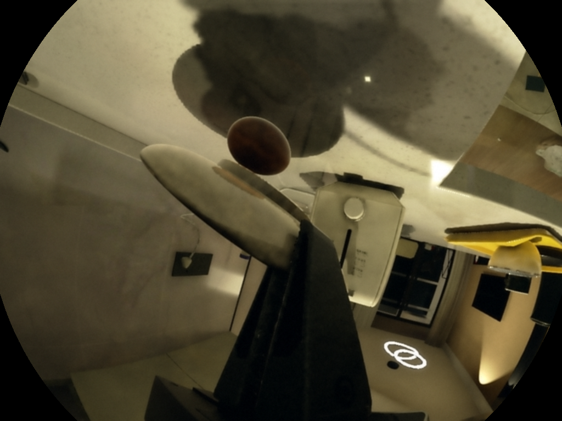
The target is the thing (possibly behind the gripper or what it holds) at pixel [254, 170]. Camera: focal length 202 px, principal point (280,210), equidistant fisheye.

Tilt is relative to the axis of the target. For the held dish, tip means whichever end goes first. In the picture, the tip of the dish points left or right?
right
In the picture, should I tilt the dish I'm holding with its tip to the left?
Yes
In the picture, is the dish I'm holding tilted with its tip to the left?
No
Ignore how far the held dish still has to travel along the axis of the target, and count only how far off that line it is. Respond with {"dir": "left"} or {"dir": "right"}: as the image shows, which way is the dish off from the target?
{"dir": "right"}
